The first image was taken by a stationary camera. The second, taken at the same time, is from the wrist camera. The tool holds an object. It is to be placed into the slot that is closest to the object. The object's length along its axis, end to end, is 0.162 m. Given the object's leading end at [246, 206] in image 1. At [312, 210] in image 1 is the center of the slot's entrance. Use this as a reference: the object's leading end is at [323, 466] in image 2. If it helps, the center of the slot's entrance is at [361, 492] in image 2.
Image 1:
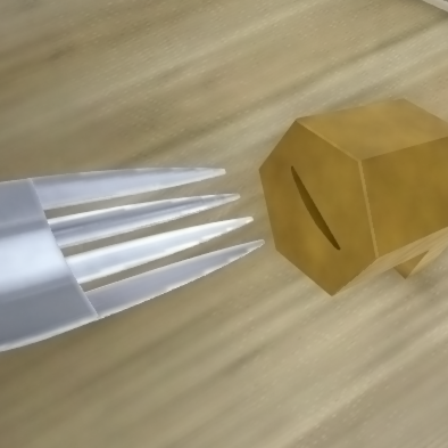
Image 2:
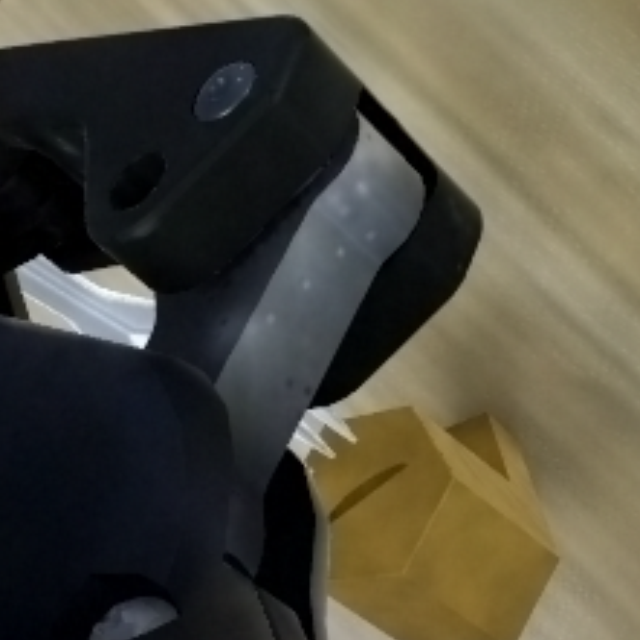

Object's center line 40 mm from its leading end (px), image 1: [32, 260]
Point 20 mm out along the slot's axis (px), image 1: [240, 234]
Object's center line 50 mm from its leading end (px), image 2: [159, 352]
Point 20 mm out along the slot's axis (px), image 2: [301, 448]
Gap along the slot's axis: 20.3 mm
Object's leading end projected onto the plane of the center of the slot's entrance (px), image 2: [385, 511]
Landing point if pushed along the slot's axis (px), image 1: [321, 184]
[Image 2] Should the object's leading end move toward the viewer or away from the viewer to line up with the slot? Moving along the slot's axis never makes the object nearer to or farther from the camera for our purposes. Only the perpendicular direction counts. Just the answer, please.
Away
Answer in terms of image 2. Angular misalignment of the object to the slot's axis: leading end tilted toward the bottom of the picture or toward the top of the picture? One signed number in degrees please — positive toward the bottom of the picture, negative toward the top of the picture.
-1
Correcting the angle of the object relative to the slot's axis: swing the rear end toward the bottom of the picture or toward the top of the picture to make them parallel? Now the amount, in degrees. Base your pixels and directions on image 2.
Up, 1°
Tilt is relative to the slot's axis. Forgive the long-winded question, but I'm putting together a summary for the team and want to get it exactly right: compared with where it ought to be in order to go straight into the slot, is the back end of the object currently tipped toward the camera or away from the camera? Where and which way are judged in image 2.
Toward
